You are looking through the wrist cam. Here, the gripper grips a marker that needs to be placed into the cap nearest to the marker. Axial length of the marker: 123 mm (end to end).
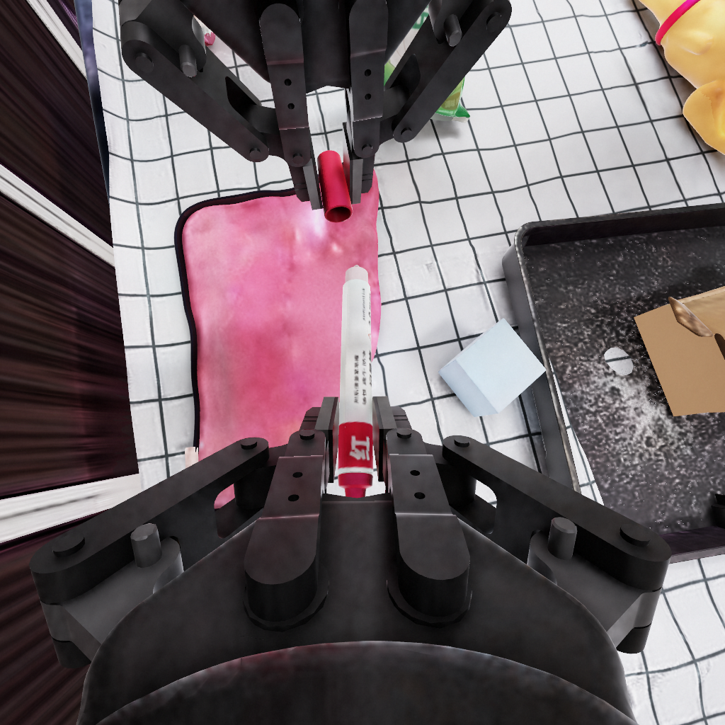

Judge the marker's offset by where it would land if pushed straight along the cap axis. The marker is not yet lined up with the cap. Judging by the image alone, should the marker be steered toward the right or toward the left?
Toward the left
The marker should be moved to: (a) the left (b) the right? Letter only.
a
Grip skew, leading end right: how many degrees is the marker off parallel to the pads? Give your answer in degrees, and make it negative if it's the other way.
1
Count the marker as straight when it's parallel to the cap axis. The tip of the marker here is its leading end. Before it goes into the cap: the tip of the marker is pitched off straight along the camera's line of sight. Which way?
Away from the lens
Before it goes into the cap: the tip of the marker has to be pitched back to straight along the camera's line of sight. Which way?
Toward the lens
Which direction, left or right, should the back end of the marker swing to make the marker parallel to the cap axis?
right
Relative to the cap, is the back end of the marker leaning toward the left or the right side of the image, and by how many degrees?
Toward the left side, 9 degrees
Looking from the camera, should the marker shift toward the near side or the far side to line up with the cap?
Near side
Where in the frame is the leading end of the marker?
(356,265)
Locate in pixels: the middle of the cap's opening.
(338,214)
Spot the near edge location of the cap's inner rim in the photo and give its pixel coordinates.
(337,207)
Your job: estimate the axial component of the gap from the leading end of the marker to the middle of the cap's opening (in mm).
30.0 mm
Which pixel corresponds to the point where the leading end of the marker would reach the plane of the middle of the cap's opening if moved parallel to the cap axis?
(347,218)
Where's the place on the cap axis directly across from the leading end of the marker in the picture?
(347,263)
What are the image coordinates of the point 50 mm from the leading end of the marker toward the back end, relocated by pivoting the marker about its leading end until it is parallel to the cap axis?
(372,350)
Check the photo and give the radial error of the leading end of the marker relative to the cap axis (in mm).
7.0 mm
